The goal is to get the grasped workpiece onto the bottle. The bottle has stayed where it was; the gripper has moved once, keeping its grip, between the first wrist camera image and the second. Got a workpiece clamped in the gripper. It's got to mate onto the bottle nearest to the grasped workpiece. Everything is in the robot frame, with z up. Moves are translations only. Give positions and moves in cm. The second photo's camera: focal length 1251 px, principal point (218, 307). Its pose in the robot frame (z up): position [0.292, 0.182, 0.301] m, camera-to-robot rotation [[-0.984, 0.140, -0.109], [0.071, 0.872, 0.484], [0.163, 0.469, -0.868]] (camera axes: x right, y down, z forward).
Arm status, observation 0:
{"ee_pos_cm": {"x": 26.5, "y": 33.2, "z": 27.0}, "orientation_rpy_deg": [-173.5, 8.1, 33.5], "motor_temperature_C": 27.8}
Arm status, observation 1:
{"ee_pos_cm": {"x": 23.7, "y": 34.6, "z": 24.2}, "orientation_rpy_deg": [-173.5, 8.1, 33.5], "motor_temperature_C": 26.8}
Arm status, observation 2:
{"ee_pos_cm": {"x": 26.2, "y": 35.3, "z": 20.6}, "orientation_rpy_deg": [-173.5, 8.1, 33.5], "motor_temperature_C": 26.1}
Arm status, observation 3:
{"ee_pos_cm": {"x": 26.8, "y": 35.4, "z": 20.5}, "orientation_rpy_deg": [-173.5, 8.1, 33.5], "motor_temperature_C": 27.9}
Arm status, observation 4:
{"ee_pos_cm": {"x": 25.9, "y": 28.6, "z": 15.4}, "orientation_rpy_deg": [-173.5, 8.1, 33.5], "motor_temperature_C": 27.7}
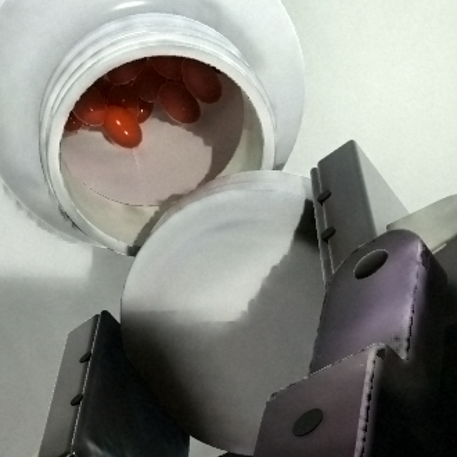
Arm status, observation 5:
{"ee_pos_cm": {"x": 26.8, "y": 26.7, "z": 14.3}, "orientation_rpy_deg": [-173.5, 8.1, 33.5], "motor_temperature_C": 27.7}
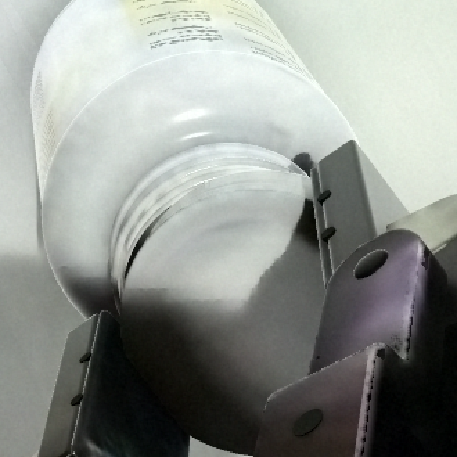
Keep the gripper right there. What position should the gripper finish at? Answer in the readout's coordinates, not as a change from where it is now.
{"x": 26.8, "y": 26.7, "z": 14.3}
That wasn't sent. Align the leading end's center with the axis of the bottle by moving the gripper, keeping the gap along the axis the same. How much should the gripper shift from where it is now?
{"x": 0.3, "y": 0.0, "z": 0.0}
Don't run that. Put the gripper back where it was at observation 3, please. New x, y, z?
{"x": 26.8, "y": 35.4, "z": 20.5}
